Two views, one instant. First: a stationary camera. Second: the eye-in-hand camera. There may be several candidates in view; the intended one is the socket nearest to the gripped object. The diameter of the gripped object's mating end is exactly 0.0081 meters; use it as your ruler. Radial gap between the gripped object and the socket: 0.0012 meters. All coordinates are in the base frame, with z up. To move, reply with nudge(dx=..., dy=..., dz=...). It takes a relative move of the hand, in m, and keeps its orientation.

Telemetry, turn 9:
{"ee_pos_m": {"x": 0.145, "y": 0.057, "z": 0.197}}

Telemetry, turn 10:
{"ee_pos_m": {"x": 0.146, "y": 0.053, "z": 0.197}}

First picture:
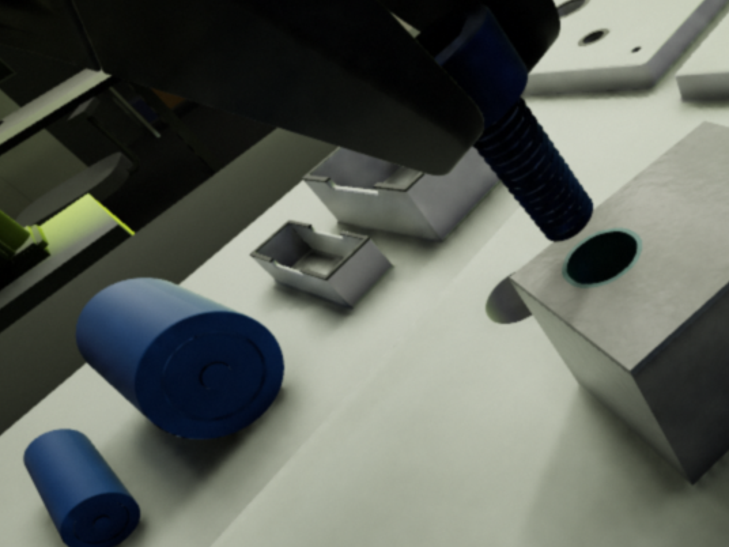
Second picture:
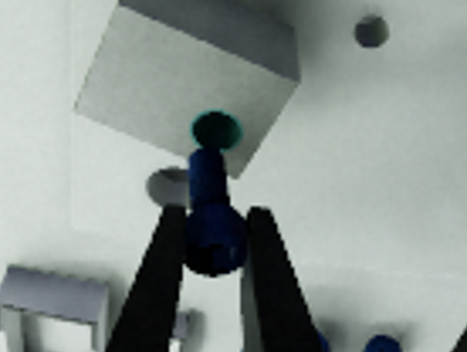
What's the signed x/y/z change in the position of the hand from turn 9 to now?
{"x": 0.001, "y": -0.004, "z": 0.000}
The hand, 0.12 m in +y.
nudge(dx=0.000, dy=0.120, dz=0.000)
